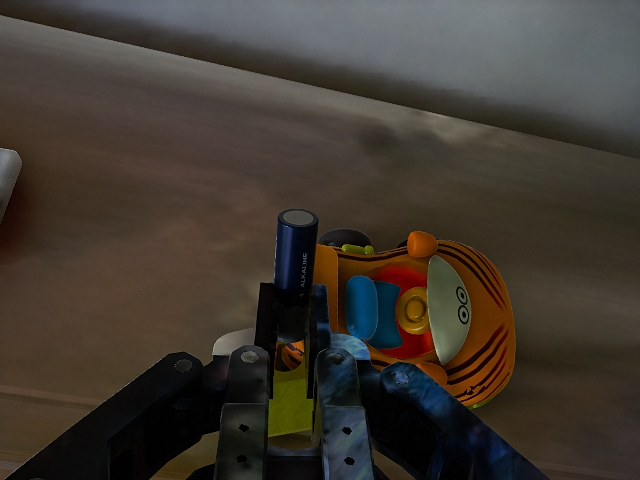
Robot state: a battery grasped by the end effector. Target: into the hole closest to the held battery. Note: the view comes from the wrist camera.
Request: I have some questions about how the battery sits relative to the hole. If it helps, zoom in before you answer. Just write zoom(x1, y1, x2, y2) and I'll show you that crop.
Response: zoom(180, 190, 440, 450)
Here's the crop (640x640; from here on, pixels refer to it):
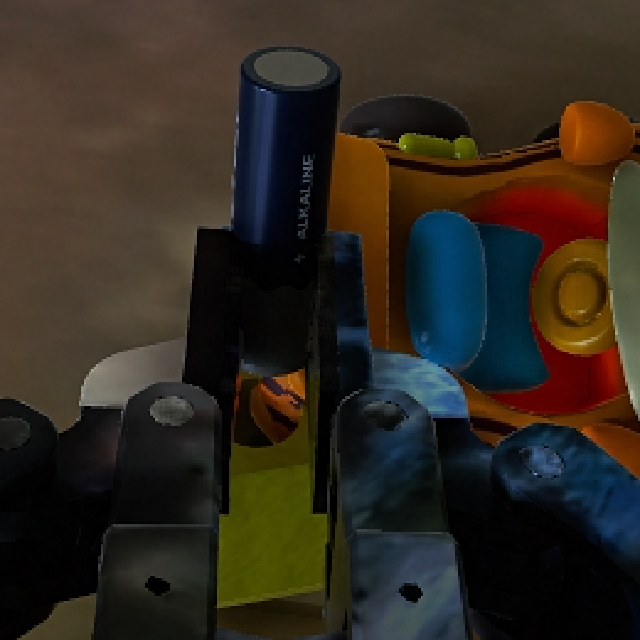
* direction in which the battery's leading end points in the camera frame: [-0.09, 0.86, 0.50]
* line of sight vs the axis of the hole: 40°

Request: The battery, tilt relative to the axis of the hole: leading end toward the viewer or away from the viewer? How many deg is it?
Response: 8° toward

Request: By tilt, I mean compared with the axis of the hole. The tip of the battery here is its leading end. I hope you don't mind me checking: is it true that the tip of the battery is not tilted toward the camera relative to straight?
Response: No
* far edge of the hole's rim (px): (258, 378)
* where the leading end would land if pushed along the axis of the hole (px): (263, 460)

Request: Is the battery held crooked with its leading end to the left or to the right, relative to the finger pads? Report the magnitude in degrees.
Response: 0°
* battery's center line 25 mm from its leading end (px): (279, 220)
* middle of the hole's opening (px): (257, 411)
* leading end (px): (268, 354)
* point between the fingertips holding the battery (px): (274, 282)
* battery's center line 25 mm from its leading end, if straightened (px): (274, 235)

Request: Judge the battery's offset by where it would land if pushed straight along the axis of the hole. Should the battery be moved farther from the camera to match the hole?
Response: Yes

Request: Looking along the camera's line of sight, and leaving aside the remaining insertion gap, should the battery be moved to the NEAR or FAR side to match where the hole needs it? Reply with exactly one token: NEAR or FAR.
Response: FAR
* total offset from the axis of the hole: 10.5 mm
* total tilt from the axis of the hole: 8°
